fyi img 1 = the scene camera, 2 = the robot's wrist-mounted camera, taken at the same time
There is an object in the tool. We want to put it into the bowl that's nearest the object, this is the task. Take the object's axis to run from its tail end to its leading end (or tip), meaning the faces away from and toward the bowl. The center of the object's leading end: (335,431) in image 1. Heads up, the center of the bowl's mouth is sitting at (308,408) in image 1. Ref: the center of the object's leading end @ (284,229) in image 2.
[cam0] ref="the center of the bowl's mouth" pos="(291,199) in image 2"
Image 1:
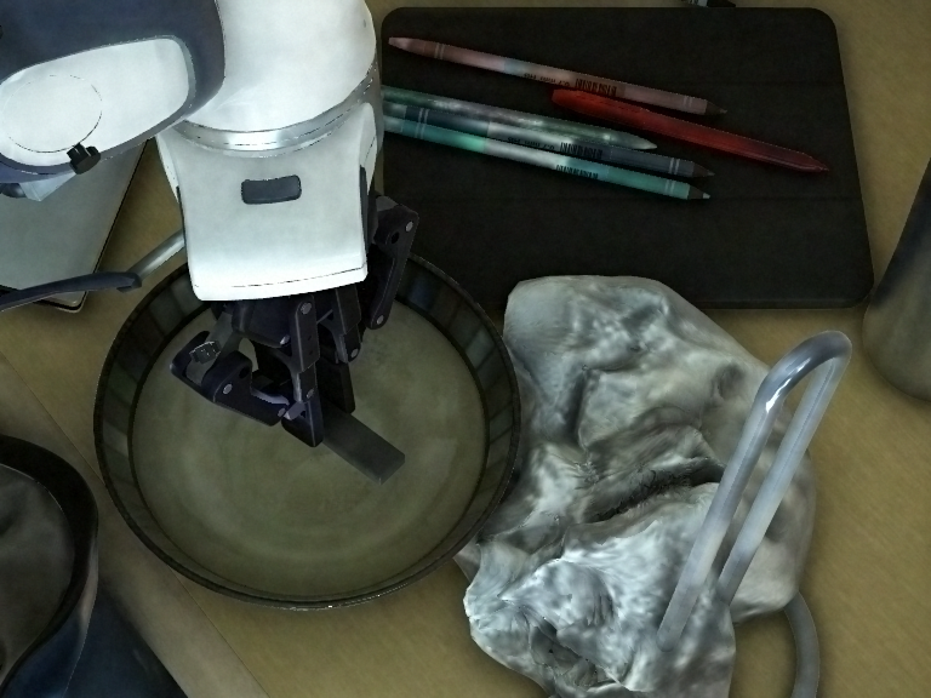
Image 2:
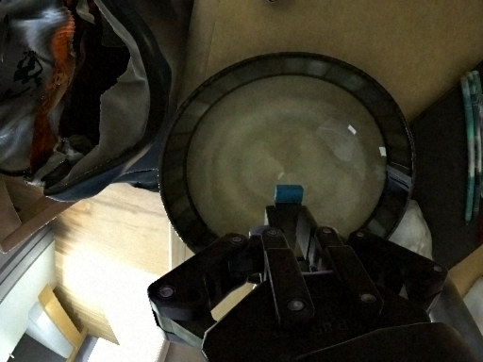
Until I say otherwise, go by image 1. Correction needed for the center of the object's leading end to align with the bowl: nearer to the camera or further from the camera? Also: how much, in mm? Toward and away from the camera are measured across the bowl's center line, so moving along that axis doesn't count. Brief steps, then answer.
Image 1: leading end at (335,431), bowl at (308,408)
Image 2: leading end at (284,229), bowl at (291,199)
Let g be the gap along the axis, d the offset away from image 1's camera, and s the offset to the right in image 1
s ≈ 12.0 mm
In image 1 it looks -11.4 mm out along the axis: 0.46 g + 0.89 d - 0.01 s = -11.4
In image 2 it looks 20.6 mm out along the axis: 0.53 g - 0.44 d + 0.72 s = 20.6
Solving: g = 8.4 mm, d = -17.0 mm
Final answer: 17.0 mm further

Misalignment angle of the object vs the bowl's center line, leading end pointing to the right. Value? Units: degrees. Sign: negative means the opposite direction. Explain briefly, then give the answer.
Leading end at (335,431)
10 mm back along its center line: (334,419)
If it were straight, that would be at (335,422)
The difference has a component of 0.3 px to the left
At about 2.19 px/mm, that's 0.3 / 2.19 = 0.1 mm
Its tail end leans asin(0.1 / 10) = 1° that way, so its leading end points to the right
Final answer: 1

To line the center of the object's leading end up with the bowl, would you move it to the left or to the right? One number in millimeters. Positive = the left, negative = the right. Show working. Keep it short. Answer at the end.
Leading end at (335,431), bowl at (308,408)
Gap along the axis ≈ 8.3 mm
Pushed straight in, it lands at (335,439)
Its miss has a component of 25.9 px to the right
Scale that way ≈ 2.15 px/mm
Offset = 25.9 / 2.15 = 12.0 mm
Final answer: 12.0

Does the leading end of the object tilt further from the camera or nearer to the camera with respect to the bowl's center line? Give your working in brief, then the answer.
Leading end at (335,431)
10 mm back along its center line: (334,419)
If it were straight, that would be at (335,422)
The difference has a component of 2.2 px further from the camera
At about 1.95 px/mm, that's 2.2 / 1.95 = 1.1 mm
Its tail end leans asin(1.1 / 10) = 6° that way, so its leading end points nearer to the camera
Final answer: nearer
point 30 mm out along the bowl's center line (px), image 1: (306,378)
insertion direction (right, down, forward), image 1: [-0.04, 0.49, 0.87]
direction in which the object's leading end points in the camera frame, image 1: [-0.02, 0.58, 0.81]
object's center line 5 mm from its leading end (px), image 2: (285,232)
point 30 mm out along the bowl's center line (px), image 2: (295,225)
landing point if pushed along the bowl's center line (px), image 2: (283,222)
